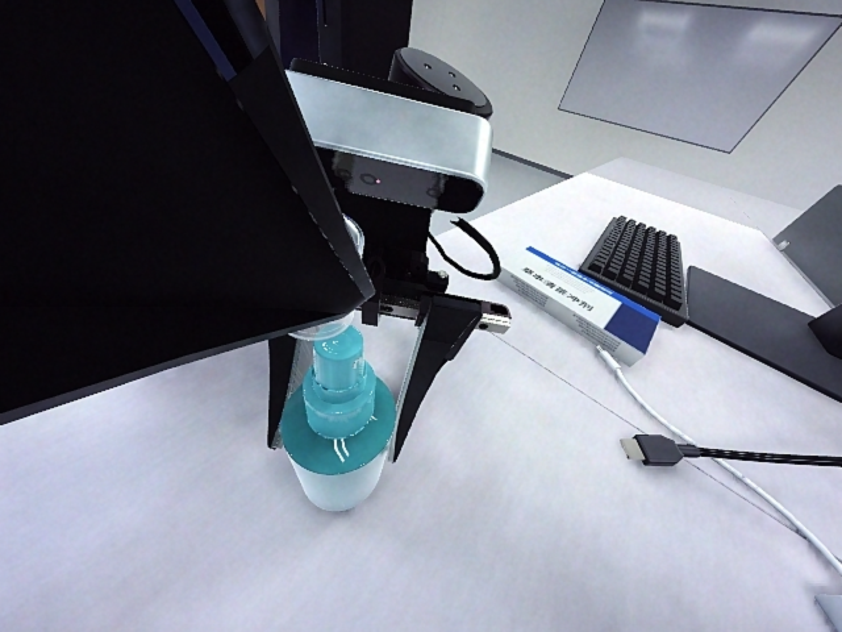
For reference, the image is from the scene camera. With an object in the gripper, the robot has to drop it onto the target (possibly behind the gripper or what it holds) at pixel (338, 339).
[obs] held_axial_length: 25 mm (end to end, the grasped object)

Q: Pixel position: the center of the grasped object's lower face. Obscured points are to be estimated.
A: (315, 309)
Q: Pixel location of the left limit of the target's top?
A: (312, 342)
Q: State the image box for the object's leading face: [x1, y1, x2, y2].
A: [271, 282, 353, 340]
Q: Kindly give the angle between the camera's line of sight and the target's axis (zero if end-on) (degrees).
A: 41°
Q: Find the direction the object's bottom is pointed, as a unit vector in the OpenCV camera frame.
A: [-0.31, 0.62, 0.72]
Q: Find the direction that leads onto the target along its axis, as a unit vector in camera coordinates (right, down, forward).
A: [-0.18, 0.71, 0.68]
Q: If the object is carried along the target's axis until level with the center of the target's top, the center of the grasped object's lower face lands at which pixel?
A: (318, 334)
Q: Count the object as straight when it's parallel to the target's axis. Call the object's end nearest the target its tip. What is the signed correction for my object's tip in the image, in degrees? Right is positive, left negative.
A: 6°
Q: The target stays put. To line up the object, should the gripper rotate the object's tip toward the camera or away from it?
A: Rotate the tip 7° toward the camera.
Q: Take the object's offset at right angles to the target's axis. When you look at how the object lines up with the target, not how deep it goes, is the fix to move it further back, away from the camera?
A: No
